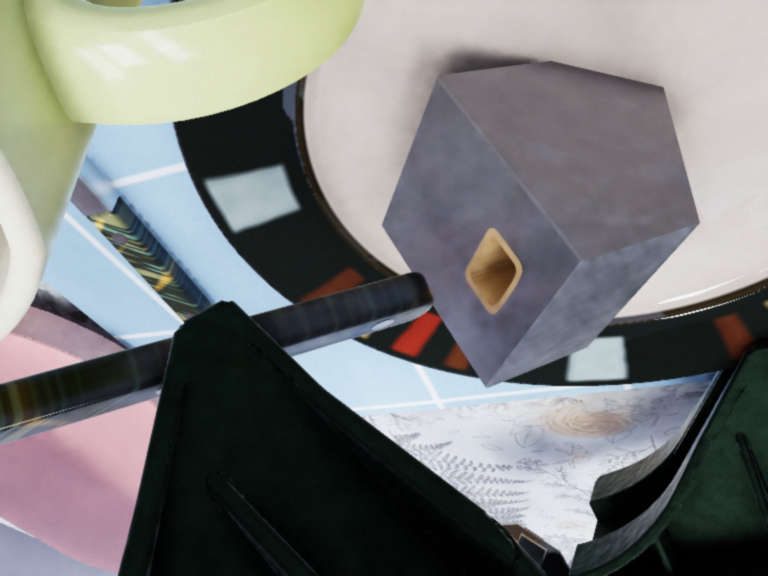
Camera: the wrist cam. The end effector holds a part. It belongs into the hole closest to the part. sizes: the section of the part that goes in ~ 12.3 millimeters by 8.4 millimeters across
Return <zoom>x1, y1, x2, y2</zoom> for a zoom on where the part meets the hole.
<zoom>300, 110, 620, 430</zoom>
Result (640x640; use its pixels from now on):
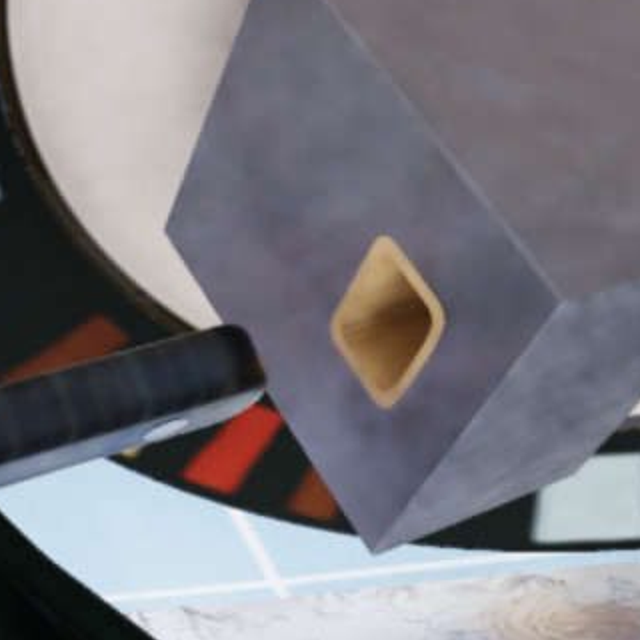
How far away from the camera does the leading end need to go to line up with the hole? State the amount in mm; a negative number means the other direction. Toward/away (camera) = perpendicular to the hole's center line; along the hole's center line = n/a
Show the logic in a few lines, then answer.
Leading end at (252, 365), hole at (385, 325)
Gap along the axis ≈ 9.4 mm
Pushed straight in, it lands at (318, 344)
Its miss has a component of 69.4 px further from the camera
Scale that way ≈ 5.2 px/mm
Offset = 69.4 / 5.2 = 13.3 mm
Answer: -13.3
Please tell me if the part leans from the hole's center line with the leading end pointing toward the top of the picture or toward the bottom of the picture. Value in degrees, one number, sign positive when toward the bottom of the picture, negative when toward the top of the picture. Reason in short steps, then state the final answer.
Leading end at (252, 365)
20 mm back along its center line: (93, 410)
If it were straight, that would be at (98, 412)
The difference has a component of 3.3 px toward the top of the picture
At about 9.34 px/mm, that's 3.3 / 9.34 = 0.4 mm
Its rear end leans asin(0.4 / 20) = 1° that way, so its leading end points toward the bottom of the picture
Answer: +1
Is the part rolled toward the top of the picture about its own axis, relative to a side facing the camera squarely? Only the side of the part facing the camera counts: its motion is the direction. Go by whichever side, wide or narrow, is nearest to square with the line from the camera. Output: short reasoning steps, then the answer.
Across its leading end, its midline runs from (238, 333) to (266, 397)
Square to the camera, that would run from (242, 330) to (261, 399)
So it's rolled about 16° toward the top of the picture
Answer: Yes
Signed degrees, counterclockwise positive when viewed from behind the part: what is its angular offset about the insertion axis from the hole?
-13
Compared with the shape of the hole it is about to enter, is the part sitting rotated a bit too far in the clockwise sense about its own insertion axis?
Yes
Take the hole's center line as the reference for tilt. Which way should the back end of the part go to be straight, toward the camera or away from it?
Toward the camera, by 3°.
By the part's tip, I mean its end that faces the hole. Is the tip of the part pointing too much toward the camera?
Yes
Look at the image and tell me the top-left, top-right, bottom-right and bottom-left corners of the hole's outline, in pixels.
(383, 246), (438, 321), (386, 401), (336, 329)
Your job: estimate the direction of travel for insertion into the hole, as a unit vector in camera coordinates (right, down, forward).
[0.85, -0.25, 0.47]
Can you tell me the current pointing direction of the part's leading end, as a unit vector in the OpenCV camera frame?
[0.88, -0.24, 0.41]
